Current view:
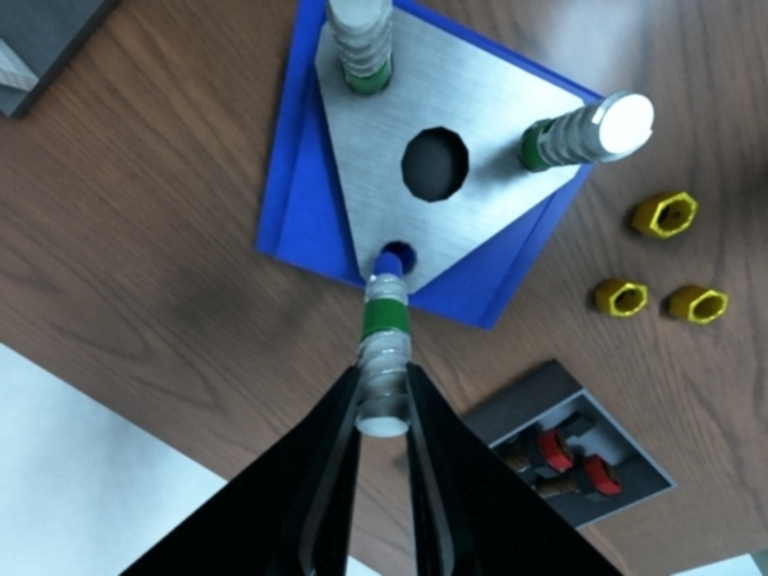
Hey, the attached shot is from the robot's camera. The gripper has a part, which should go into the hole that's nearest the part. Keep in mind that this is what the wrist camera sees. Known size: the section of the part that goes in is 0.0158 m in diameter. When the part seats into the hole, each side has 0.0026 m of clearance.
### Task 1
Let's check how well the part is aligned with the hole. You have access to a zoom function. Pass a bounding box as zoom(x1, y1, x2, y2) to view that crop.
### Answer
zoom(300, 190, 460, 350)
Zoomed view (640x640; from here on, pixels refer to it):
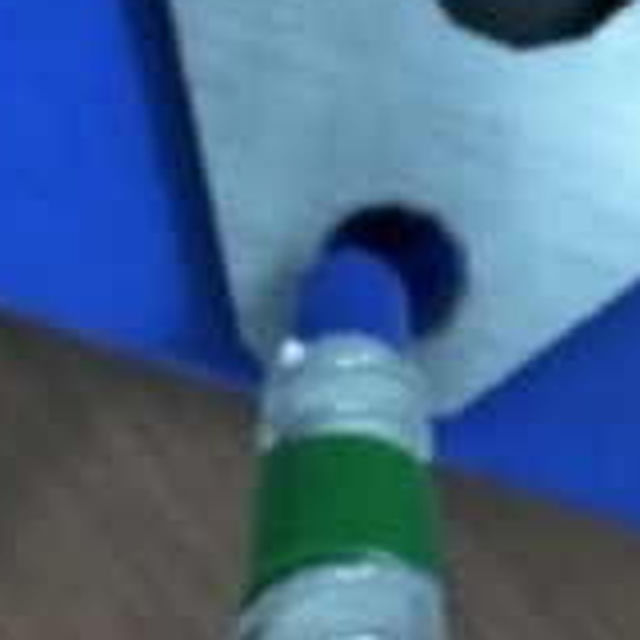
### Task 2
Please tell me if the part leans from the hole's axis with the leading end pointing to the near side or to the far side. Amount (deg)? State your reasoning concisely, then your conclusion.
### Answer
Leading end at (349, 288)
50 mm back along its center line: (341, 574)
If it were straight, that would be at (347, 438)
The difference has a component of 149.1 px to the far side
At about 9.02 px/mm, that's 149.1 / 9.02 = 16.5 mm
Its rear end leans asin(16.5 / 50) = 19° that way, so its leading end points to the near side
Answer: 19° to the near side
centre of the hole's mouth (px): (389, 279)
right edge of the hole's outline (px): (466, 274)
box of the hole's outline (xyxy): [313, 203, 466, 350]
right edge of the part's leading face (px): (399, 286)
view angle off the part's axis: 36°
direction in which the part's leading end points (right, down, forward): [0.03, -0.66, 0.75]
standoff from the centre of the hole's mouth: 5.7 mm
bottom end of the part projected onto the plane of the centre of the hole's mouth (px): (349, 277)
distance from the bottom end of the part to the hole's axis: 5.8 mm
